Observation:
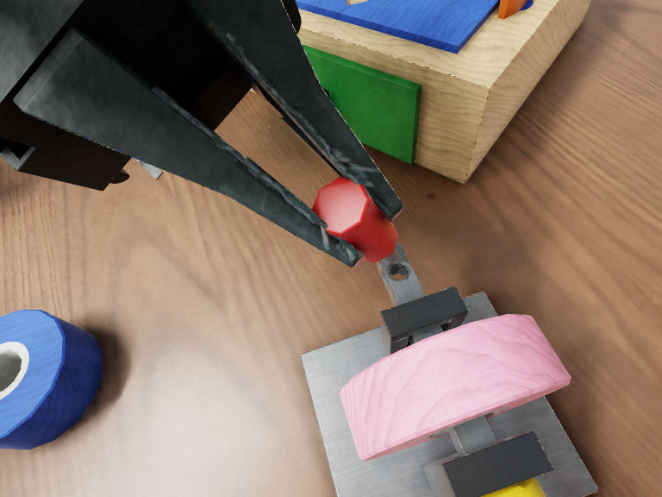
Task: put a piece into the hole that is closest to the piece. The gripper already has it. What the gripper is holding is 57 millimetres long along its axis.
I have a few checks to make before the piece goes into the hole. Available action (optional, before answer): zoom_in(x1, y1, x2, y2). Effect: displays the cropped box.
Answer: zoom_in(340, 190, 460, 310)
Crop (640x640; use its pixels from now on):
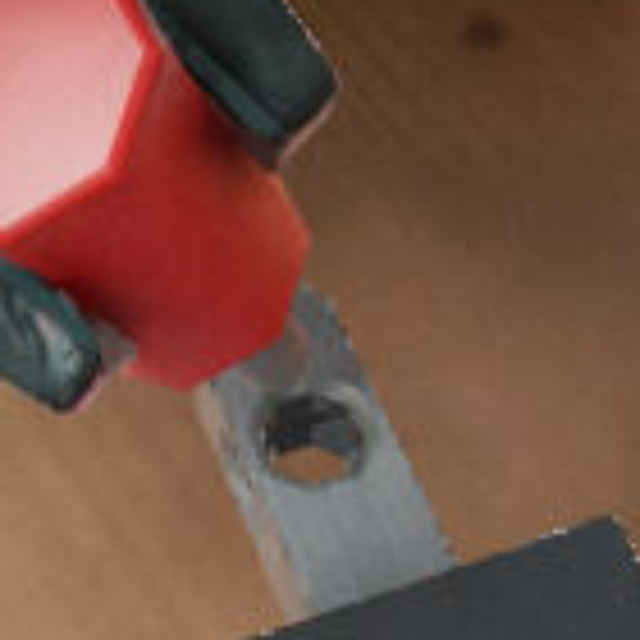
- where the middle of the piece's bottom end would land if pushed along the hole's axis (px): x=290, y=404
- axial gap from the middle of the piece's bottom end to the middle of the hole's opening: 5 mm

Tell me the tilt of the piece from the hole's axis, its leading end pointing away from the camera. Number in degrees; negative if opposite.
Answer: 15

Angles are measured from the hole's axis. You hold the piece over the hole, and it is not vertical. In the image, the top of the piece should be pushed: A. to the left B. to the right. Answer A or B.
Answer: B

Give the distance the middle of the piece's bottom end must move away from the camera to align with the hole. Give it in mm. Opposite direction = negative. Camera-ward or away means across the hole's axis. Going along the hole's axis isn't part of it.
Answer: -2

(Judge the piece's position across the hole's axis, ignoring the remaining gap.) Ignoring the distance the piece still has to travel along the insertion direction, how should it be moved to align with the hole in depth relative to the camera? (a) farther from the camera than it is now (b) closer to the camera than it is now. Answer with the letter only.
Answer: b
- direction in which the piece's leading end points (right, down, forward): [0.39, 0.27, 0.88]
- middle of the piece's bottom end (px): x=291, y=373

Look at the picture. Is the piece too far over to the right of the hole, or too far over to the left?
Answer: left

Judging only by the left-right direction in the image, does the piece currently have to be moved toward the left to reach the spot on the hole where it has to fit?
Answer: No
